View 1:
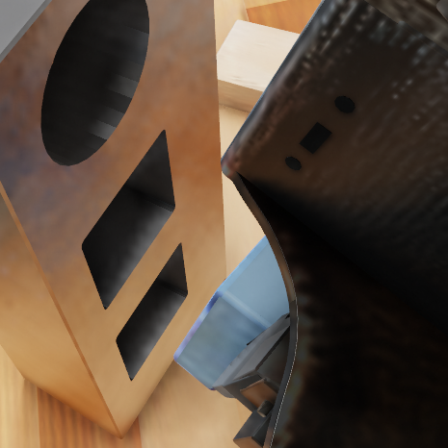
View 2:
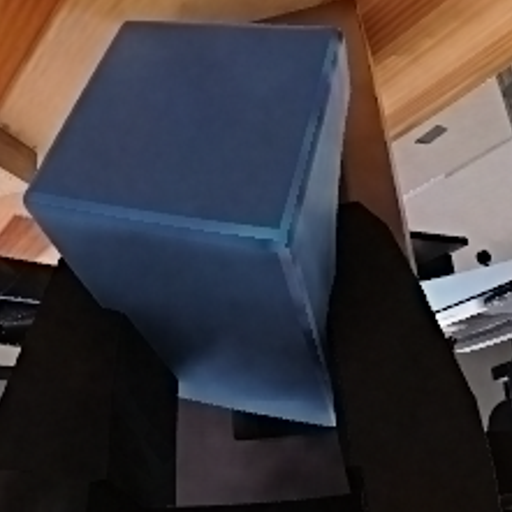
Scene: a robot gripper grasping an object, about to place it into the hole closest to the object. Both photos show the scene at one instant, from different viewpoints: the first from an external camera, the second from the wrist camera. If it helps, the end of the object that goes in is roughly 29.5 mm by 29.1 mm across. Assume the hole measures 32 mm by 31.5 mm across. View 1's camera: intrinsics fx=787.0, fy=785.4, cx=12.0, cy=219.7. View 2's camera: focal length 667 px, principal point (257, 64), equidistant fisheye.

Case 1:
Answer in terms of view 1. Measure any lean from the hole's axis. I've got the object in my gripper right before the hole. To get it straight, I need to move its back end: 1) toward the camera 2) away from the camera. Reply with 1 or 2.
1

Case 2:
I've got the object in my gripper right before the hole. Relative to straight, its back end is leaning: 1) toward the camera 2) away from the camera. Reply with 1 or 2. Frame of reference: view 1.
2

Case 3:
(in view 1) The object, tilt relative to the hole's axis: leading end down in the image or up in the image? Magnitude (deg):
12° up

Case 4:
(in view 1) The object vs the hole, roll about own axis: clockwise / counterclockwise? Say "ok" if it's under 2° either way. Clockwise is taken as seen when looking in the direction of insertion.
clockwise

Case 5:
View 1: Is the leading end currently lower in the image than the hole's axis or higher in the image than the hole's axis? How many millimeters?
2.1 mm lower
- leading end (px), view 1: (230, 282)
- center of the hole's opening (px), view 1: (133, 224)
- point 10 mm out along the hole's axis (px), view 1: (173, 243)
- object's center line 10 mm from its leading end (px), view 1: (272, 313)
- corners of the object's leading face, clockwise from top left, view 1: (295, 199), (241, 277), (169, 359), (216, 288)
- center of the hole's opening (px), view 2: (298, 360)
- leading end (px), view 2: (276, 338)
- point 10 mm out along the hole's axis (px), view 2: (286, 355)
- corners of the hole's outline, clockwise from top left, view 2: (222, 300), (361, 276), (382, 423), (233, 441)
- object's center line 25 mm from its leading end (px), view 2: (248, 274)
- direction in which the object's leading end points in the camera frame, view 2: [0.18, 0.71, 0.68]
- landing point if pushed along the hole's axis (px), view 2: (306, 354)
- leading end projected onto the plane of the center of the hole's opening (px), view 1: (129, 233)
